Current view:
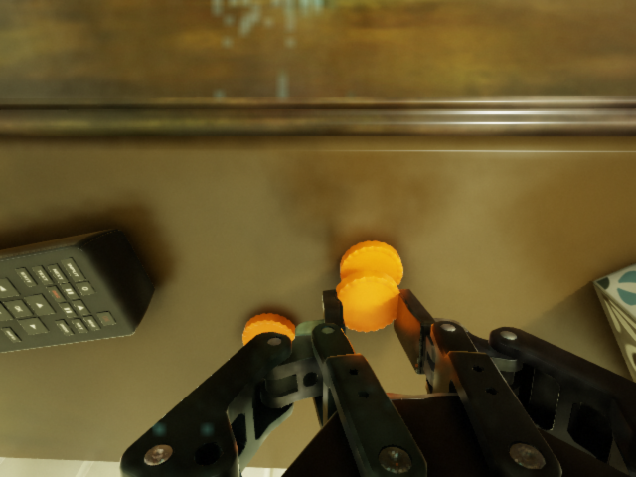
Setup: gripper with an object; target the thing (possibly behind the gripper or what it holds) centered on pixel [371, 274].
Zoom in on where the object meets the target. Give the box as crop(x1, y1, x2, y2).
crop(300, 220, 440, 360)
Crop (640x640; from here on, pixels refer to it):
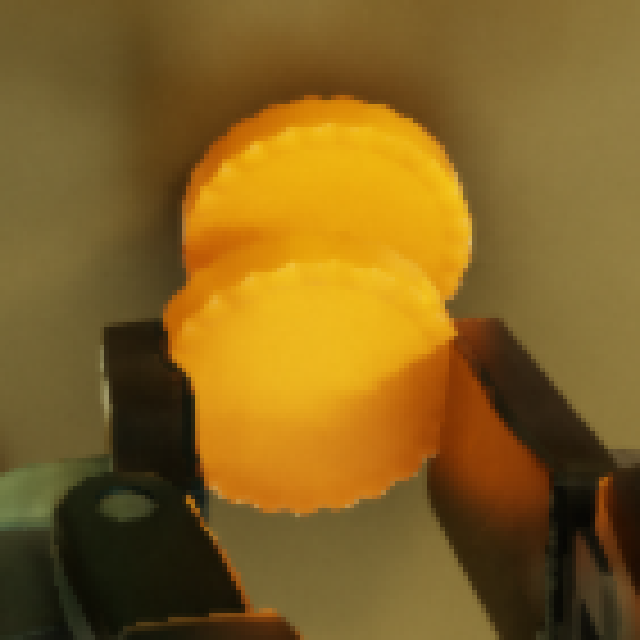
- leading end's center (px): (300, 356)
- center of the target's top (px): (326, 249)
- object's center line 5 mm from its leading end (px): (308, 385)
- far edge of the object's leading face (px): (318, 471)
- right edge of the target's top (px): (472, 230)
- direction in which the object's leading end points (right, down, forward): [-0.03, -0.45, 0.89]
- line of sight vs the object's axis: 38 degrees
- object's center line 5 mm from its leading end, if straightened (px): (304, 387)
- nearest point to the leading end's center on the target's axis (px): (338, 320)
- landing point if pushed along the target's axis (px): (291, 283)
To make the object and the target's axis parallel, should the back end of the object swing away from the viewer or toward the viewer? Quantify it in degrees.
away, 2 degrees
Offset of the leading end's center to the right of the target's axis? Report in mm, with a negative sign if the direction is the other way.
-4.4
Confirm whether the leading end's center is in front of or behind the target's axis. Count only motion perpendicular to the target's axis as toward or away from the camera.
behind
